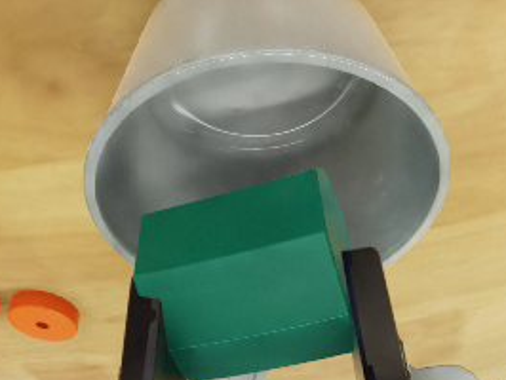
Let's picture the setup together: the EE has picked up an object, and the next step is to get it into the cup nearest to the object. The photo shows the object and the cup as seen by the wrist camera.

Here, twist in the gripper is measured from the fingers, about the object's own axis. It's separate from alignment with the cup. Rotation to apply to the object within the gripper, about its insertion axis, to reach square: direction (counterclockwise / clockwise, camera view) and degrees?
clockwise, 13°
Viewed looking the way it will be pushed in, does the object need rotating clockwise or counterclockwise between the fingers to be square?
clockwise
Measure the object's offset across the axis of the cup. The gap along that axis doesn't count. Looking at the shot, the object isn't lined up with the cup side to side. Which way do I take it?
Right
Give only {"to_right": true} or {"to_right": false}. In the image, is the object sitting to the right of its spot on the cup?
{"to_right": false}
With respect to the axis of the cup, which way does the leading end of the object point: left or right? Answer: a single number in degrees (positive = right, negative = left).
0
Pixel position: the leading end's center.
(255, 210)
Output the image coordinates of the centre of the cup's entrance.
(269, 206)
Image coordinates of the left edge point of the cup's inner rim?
(99, 212)
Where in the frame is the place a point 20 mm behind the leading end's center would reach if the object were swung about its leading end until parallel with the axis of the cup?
(258, 282)
